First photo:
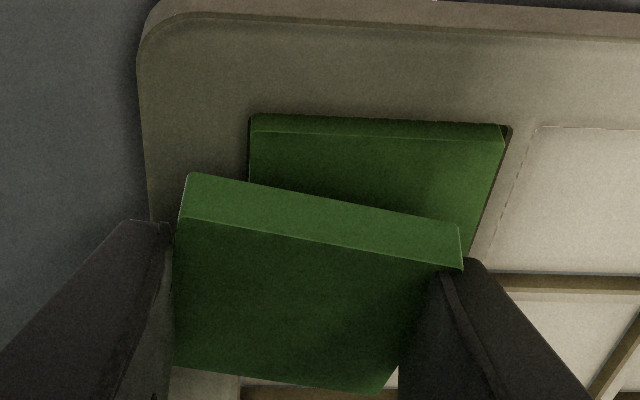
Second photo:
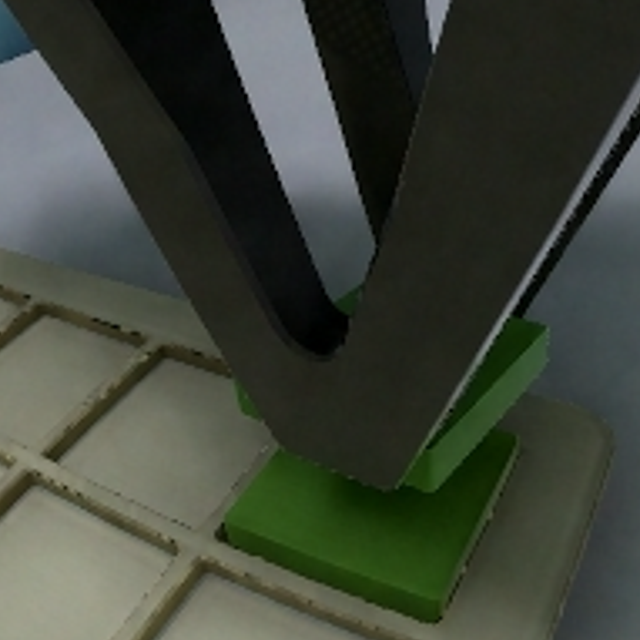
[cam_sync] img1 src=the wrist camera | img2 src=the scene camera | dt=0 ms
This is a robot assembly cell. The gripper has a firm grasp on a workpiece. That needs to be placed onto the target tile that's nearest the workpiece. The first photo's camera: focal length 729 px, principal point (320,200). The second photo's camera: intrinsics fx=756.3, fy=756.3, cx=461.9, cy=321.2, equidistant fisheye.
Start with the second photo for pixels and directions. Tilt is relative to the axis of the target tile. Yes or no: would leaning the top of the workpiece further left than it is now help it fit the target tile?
no

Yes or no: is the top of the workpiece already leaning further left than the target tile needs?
yes

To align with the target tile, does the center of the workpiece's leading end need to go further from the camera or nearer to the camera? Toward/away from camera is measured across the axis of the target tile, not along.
Nearer

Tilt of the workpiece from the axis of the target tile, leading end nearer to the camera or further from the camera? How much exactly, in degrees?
Nearer, 5 degrees

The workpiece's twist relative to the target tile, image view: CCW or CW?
CW
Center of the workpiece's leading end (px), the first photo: (296,276)
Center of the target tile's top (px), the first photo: (363,226)
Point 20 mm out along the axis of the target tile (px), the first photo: (381,390)
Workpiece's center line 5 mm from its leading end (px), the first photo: (293,318)
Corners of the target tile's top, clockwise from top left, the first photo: (249,129), (509,142), (451,301), (243,295)
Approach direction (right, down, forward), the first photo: [-0.04, -0.70, 0.71]
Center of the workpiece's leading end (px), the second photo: (397,389)
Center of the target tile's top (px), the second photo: (376,476)
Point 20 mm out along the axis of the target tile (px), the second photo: (366,328)
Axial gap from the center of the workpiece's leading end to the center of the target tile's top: 6.7 mm
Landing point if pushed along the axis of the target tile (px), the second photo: (398,433)
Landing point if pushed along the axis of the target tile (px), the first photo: (295,228)

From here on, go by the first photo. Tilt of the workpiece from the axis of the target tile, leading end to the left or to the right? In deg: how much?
Right, 4 degrees

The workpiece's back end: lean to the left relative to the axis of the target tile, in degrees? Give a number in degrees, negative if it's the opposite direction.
4

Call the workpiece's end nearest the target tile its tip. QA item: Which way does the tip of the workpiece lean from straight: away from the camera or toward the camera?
The tip leans 3° toward the camera.

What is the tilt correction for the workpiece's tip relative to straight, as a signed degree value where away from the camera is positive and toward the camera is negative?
+3°
